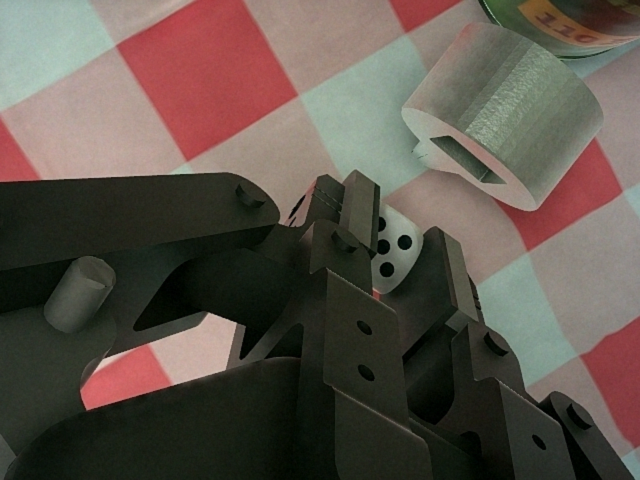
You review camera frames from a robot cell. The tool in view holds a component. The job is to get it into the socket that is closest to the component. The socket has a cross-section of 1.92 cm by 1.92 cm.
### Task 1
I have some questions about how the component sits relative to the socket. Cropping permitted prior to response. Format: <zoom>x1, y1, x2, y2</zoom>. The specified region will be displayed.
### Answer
<zoom>320, 20, 600, 300</zoom>
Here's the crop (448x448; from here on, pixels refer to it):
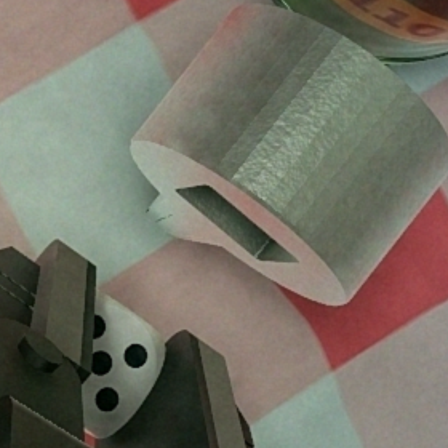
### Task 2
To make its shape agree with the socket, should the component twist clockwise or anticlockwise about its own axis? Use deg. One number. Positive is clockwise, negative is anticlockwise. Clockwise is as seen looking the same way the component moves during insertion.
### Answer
-1
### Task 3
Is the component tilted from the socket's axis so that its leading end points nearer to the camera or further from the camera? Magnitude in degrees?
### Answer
3 degrees further
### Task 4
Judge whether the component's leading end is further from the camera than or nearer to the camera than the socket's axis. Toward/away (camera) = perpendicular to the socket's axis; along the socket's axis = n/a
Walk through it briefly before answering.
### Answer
Leading end at (116, 310), socket at (234, 224)
Gap along the axis ≈ 23.6 mm
Pushed straight in, it lands at (214, 185)
Its miss has a component of 19.3 px nearer to the camera
Scale that way ≈ 1.43 px/mm
Offset = 19.3 / 1.43 = 13.5 mm
=> nearer
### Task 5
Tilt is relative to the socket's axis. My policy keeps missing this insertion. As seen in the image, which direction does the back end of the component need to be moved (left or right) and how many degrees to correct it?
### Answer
Left, 5 degrees
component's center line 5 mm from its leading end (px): (98, 338)
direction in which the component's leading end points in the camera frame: [0.55, -0.83, 0.06]
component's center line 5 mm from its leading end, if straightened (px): (96, 336)
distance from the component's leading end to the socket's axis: 14.8 mm
